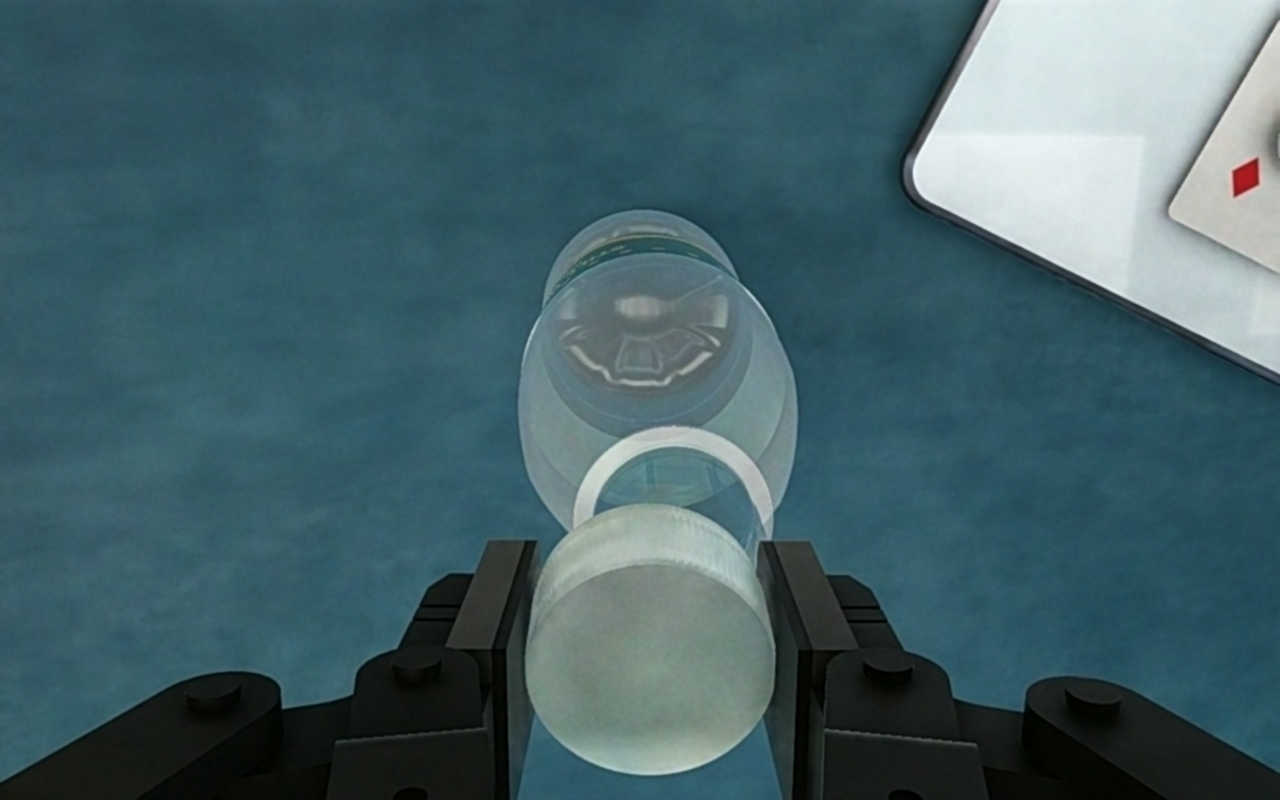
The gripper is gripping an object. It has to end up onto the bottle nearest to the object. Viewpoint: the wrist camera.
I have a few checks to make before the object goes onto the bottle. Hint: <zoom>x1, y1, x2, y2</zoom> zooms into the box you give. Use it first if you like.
<zoom>410, 380, 820, 790</zoom>
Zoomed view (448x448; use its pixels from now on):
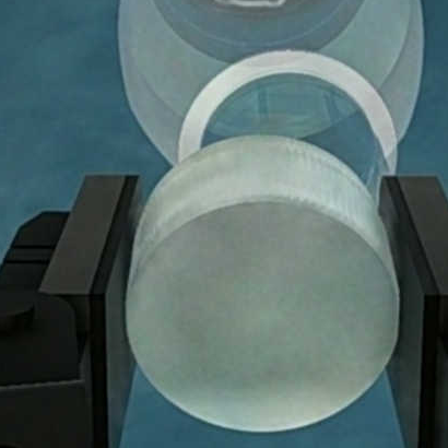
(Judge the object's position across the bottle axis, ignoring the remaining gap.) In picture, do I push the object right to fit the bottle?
Yes
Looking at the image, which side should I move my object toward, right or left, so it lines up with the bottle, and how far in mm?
Right, 4.8 mm
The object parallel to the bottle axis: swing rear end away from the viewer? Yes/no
No
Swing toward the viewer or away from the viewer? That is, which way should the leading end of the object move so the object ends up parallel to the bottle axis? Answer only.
Away
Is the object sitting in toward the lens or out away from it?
out
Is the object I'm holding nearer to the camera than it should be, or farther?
It's farther than it should be.
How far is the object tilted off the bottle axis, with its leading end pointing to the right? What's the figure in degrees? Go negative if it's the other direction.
1
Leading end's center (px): (260, 244)
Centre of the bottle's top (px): (294, 203)
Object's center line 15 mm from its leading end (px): (262, 314)
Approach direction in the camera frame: [-0.02, -0.25, 0.97]
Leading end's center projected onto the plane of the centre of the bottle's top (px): (259, 224)
